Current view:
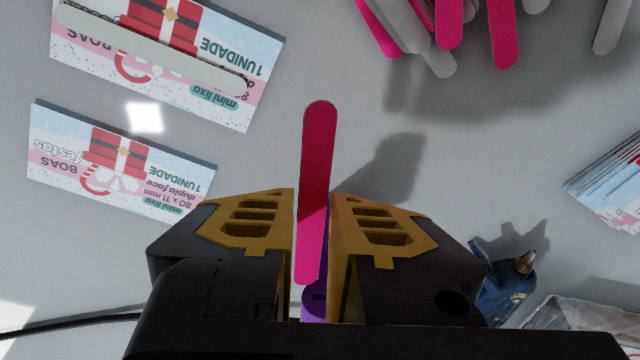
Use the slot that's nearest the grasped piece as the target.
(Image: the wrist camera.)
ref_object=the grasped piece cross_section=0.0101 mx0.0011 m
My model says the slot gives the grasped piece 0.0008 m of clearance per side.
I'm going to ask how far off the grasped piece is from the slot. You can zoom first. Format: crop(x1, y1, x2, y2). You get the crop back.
crop(220, 230, 340, 350)
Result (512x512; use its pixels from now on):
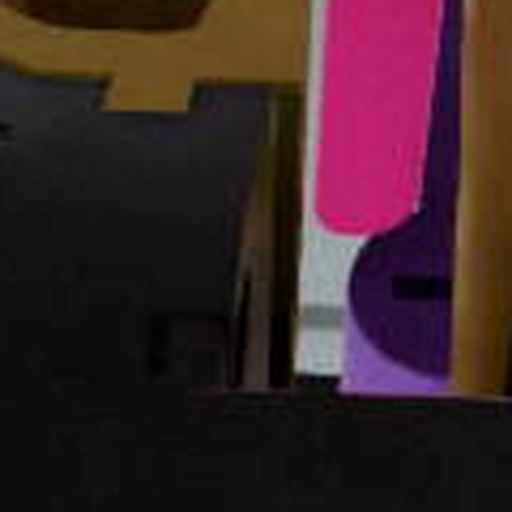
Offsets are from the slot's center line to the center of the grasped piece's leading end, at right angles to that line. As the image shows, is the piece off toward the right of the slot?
No
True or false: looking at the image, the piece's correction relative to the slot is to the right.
True
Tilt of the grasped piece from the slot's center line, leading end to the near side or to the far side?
Near side
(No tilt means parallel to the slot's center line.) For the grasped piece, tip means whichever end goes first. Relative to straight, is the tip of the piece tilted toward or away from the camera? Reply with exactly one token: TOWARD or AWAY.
TOWARD
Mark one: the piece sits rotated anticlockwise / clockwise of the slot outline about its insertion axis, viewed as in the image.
anticlockwise
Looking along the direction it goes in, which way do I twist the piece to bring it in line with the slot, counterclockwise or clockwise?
Twist it 12° clockwise.
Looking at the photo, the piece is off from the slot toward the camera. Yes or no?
Yes
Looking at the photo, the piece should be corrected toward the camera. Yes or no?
No
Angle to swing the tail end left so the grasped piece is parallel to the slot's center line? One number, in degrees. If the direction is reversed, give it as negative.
+1
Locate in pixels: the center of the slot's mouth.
(451, 288)
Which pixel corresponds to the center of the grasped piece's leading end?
(362, 232)
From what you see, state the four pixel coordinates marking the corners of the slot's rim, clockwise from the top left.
(393, 274), (508, 280), (509, 303), (392, 297)
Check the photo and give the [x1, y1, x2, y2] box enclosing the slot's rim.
[392, 274, 509, 303]
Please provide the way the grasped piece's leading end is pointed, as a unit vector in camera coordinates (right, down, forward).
[-0.08, 0.80, 0.59]
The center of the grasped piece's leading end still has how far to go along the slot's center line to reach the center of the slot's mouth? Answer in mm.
12.6 mm
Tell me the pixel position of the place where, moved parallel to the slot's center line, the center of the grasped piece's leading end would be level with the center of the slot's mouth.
(356, 311)
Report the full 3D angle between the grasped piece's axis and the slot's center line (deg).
2°
